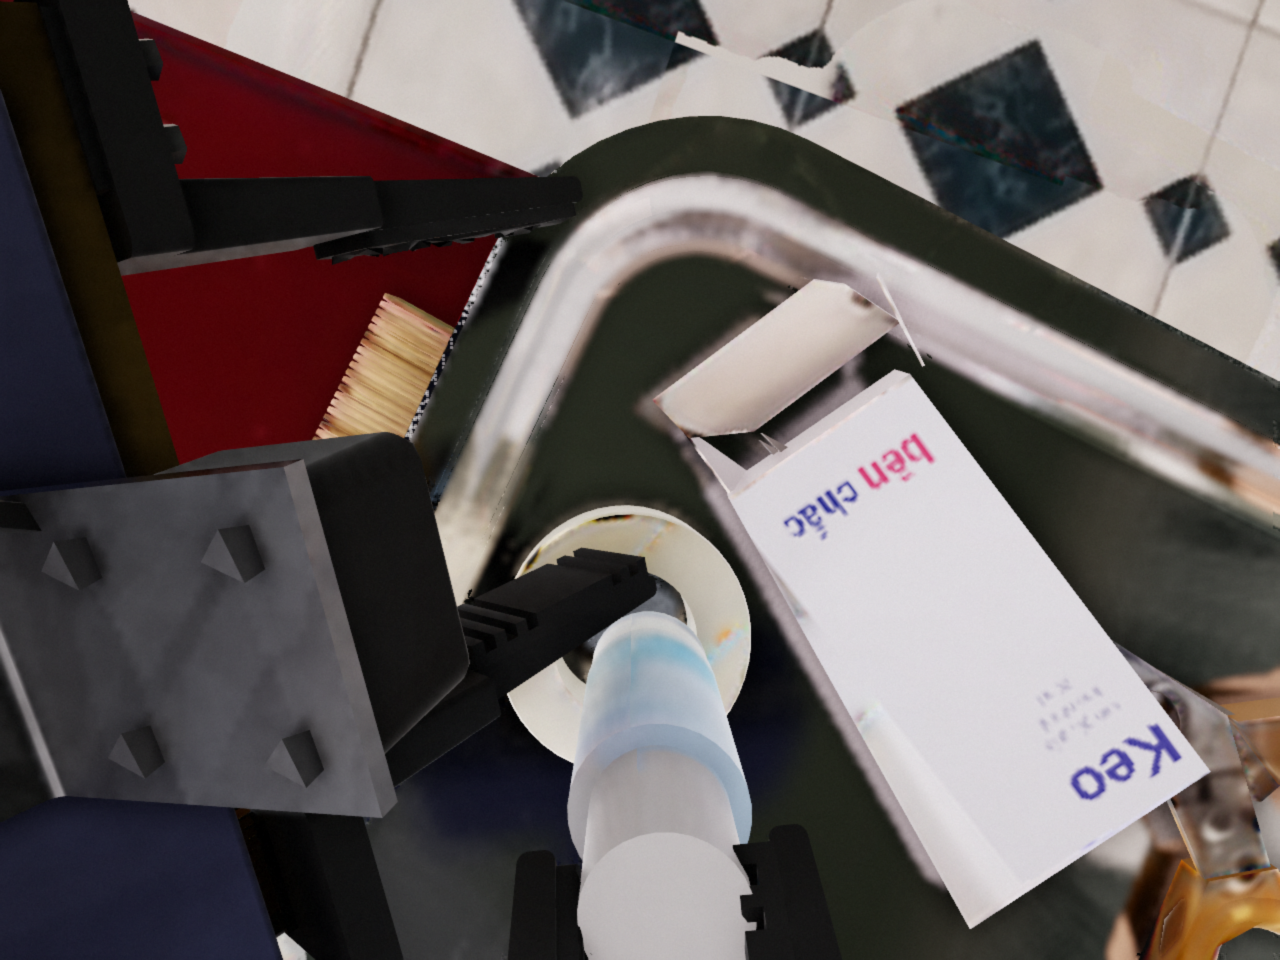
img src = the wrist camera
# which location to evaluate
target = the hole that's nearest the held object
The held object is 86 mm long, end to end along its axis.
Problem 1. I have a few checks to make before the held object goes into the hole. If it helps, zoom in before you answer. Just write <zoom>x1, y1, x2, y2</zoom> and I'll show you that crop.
<zoom>430, 550, 830, 950</zoom>
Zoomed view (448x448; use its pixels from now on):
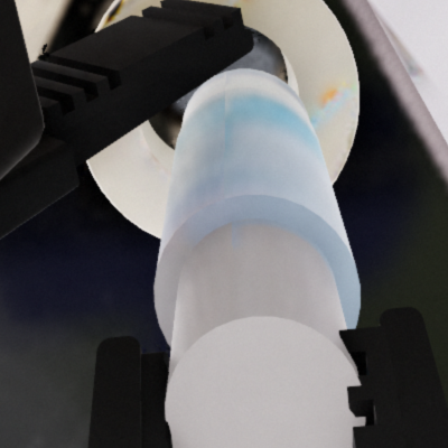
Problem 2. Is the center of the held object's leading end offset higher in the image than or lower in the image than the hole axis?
lower
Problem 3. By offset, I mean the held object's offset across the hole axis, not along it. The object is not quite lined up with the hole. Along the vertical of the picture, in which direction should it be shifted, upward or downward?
Upward
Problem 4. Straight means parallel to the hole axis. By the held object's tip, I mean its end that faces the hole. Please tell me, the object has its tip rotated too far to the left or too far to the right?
Too far to the right.
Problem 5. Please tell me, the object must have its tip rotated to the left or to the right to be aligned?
To the left.
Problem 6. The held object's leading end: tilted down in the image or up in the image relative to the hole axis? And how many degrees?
up, 1°
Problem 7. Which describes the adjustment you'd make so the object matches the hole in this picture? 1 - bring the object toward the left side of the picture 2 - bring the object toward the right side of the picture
1
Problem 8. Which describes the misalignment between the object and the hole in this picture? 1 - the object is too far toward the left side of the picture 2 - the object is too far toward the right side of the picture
2
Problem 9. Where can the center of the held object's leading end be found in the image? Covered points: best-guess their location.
(246, 132)
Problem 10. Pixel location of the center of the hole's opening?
(219, 104)
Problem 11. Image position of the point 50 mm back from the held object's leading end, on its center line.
(253, 248)
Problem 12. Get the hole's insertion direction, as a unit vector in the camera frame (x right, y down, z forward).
[-0.07, -0.05, 1.00]
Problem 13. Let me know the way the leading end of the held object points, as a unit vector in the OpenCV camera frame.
[-0.01, -0.07, 1.00]
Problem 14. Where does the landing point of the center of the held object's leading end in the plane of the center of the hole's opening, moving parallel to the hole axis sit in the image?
(245, 128)
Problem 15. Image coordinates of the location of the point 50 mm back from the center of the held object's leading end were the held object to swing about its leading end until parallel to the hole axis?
(281, 240)
